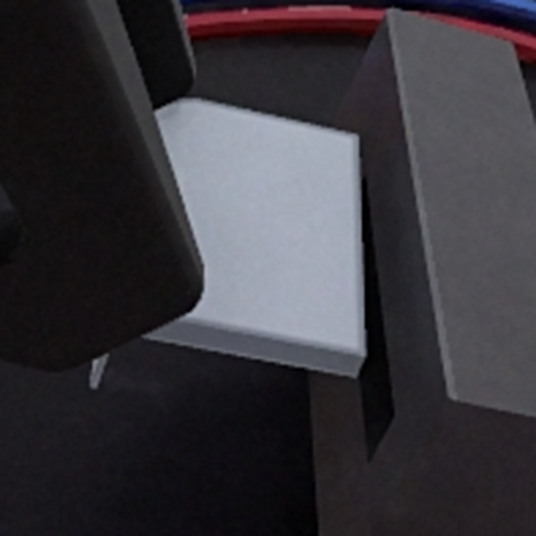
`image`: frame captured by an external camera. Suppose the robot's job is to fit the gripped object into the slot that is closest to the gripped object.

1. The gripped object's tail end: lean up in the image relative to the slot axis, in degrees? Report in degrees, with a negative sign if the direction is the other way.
-1

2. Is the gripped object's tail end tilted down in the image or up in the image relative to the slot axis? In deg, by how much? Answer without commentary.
1 degree down

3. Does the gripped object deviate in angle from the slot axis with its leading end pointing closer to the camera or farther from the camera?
Closer

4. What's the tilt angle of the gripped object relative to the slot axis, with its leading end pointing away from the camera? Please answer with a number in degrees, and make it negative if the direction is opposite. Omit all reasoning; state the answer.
-4

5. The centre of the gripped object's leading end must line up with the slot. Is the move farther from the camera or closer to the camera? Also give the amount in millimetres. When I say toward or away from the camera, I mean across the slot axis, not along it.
6 mm farther

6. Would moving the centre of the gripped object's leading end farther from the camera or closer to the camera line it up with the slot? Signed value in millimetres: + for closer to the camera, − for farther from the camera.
-6

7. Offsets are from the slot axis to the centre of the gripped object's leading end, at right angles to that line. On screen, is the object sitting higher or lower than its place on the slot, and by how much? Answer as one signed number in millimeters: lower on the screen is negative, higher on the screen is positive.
+5 mm

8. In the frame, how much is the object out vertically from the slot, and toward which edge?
5 mm, toward the top edge

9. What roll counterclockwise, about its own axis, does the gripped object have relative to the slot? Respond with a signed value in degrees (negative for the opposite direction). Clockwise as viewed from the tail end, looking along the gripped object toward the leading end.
-3

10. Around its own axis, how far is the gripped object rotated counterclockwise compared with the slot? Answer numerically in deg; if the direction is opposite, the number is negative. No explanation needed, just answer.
-3
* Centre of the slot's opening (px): (366, 307)
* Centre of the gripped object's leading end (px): (357, 246)
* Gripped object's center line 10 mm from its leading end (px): (248, 223)
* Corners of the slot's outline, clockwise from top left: (365, 173), (394, 416), (367, 465), (343, 217)
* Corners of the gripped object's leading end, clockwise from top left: (358, 134), (365, 356), (356, 377), (350, 154)
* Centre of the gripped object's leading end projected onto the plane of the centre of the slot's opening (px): (398, 256)
